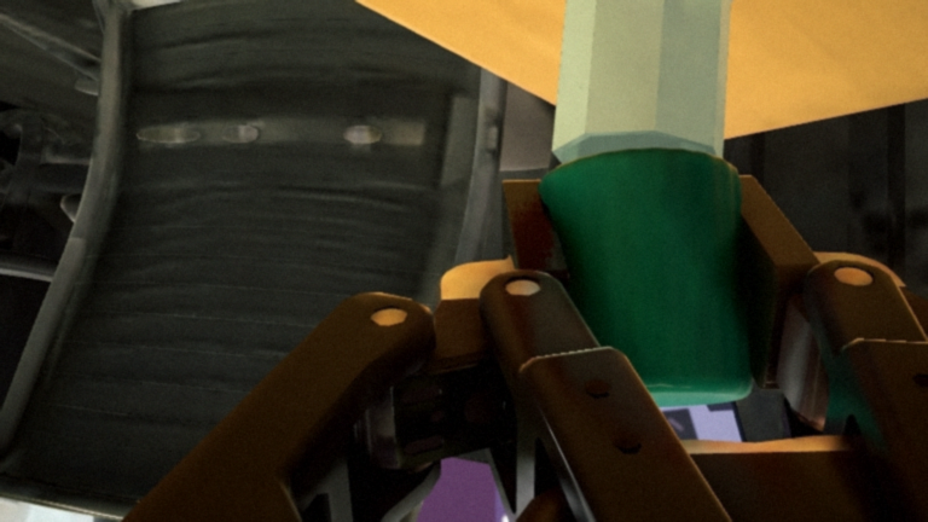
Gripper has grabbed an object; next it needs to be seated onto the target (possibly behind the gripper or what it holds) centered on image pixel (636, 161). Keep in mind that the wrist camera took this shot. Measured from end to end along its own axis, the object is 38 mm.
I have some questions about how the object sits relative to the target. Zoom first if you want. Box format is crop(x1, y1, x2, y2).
crop(480, 0, 910, 430)
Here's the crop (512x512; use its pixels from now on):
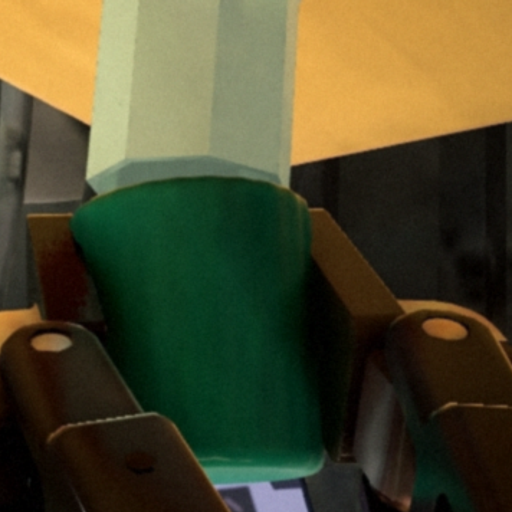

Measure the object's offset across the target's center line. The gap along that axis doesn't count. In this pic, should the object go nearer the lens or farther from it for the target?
Nearer

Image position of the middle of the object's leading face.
[186, 213]

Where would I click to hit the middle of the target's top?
[186, 191]

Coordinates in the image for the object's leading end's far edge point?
[184, 246]

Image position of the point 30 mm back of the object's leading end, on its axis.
[196, 417]

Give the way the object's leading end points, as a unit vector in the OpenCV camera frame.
[-0.01, -0.97, 0.23]

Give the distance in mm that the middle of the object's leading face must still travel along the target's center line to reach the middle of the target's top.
2.3 mm

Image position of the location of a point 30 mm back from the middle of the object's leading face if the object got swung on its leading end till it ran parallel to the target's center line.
[172, 416]

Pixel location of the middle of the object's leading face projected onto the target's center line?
[185, 207]

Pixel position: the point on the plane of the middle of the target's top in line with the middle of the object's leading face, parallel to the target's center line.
[187, 198]
